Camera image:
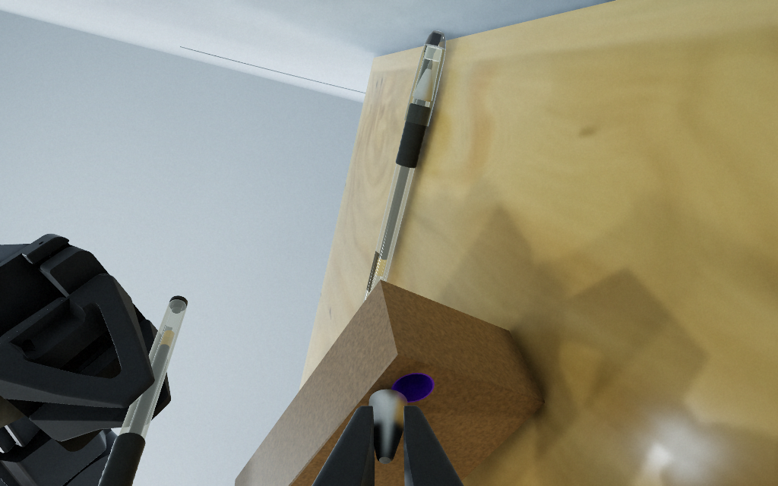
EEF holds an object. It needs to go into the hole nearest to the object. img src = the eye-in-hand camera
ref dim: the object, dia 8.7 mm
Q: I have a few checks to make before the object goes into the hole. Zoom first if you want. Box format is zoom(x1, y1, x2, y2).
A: zoom(330, 330, 480, 480)
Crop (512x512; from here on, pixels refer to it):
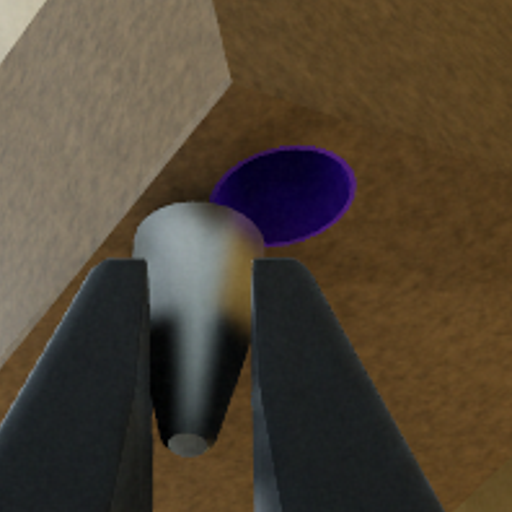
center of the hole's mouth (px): (282, 197)
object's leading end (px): (199, 246)
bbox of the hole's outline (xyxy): [214, 149, 350, 243]
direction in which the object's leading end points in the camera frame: [0.05, -0.55, 0.83]
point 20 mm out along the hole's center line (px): (351, 472)
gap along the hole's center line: 1.7 mm
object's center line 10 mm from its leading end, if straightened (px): (224, 378)
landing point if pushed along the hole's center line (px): (195, 225)
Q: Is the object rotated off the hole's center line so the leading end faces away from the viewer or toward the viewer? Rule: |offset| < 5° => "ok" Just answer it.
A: ok
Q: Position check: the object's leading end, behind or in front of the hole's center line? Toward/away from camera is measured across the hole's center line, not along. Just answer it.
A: behind
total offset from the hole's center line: 6.2 mm
